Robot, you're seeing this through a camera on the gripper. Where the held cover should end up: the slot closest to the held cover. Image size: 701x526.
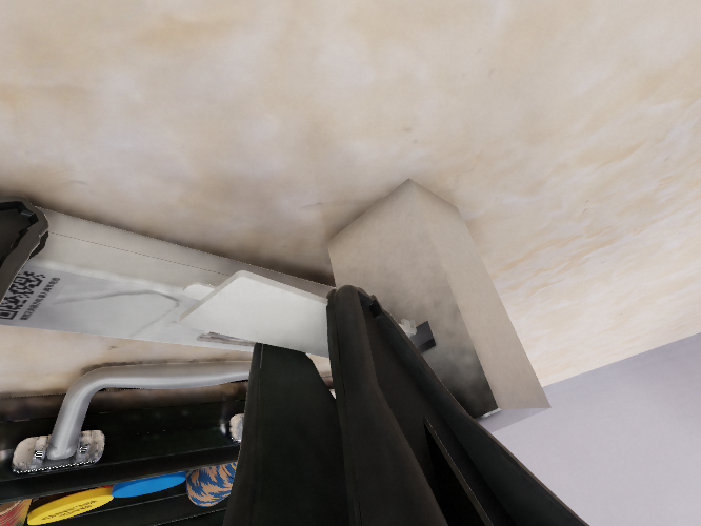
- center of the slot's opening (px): (398, 351)
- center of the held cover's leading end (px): (386, 343)
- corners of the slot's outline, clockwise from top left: (365, 357), (427, 320), (436, 345), (371, 381)
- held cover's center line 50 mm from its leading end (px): (250, 303)
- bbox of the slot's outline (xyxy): [365, 320, 436, 381]
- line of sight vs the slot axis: 39°
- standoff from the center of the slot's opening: 0.004 m
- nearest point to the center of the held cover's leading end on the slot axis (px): (390, 350)
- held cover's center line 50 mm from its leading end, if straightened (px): (247, 323)
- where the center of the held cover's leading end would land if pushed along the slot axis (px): (394, 344)

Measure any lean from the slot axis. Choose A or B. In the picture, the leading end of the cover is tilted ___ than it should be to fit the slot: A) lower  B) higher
A

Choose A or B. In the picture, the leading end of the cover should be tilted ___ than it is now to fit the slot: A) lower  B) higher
B

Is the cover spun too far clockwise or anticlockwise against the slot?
clockwise

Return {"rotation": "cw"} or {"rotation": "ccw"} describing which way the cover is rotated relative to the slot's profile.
{"rotation": "cw"}

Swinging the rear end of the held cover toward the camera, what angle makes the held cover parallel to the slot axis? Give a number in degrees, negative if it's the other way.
1

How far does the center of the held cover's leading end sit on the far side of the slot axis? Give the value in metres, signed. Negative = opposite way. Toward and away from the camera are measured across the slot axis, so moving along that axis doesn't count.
0.002

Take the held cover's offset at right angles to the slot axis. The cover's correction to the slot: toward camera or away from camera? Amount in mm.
Toward camera, 2 mm.

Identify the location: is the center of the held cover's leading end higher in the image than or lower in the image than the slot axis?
higher

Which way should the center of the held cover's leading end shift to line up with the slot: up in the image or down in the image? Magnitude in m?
down, 0.002 m
